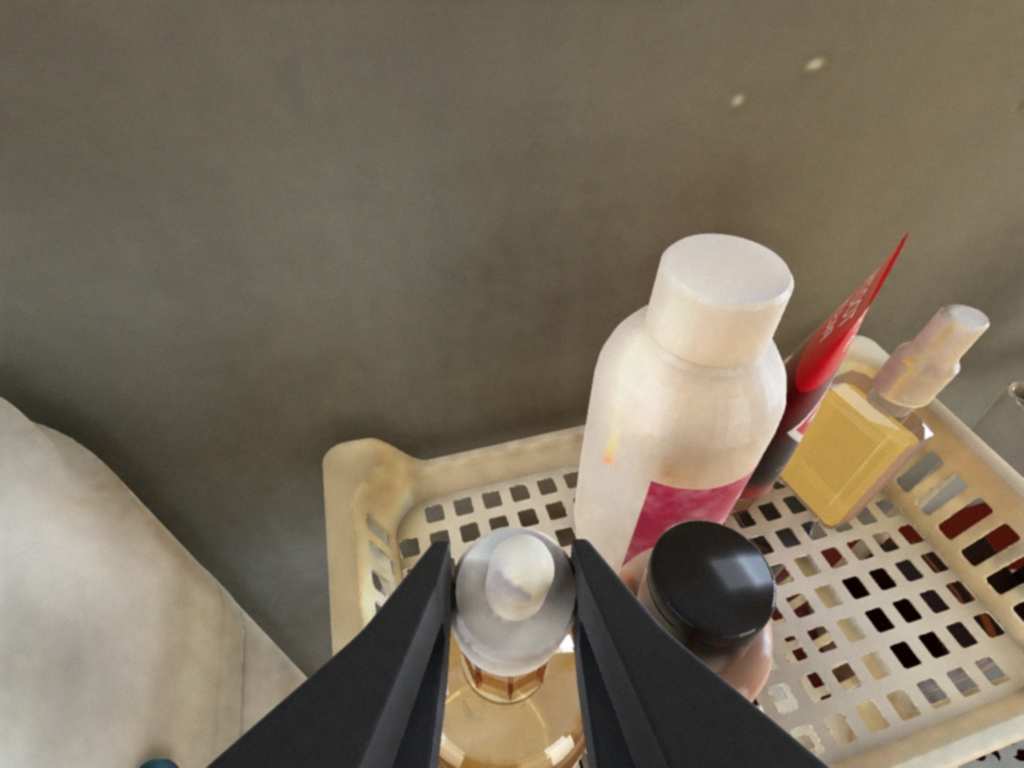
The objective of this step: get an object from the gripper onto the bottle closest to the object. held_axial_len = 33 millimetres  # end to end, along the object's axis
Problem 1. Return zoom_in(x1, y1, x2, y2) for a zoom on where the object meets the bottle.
zoom_in(400, 480, 670, 750)
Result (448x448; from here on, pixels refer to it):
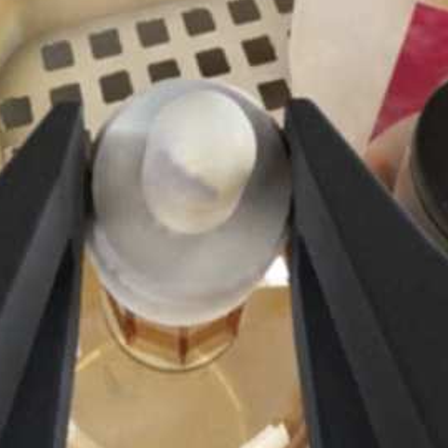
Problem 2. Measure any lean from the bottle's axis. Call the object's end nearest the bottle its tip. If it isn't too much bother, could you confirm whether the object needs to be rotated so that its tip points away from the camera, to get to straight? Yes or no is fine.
No
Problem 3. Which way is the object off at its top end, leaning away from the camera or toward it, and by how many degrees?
Toward the camera, 11°
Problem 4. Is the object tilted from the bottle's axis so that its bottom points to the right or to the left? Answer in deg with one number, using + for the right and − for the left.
0
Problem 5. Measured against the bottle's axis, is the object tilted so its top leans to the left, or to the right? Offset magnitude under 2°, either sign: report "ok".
ok
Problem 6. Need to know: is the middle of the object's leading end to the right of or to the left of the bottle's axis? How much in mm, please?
0.5 mm right
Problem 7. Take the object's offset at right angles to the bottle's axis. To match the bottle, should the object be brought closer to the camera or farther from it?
Closer
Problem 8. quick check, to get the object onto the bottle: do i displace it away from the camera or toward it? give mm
toward the camera, 3.1 mm
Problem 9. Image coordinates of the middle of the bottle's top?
(177,249)
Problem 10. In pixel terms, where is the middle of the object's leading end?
(181,214)
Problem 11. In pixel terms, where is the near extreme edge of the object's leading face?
(180,326)
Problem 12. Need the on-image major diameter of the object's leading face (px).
209
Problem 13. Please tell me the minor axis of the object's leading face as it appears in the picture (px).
195
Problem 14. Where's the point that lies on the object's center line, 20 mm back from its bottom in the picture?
(182,179)
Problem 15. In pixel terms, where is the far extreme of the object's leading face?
(181,116)
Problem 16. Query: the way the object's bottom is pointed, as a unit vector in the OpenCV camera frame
[-0.01, 0.54, 0.84]
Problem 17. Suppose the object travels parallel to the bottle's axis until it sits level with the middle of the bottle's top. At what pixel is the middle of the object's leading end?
(181,224)
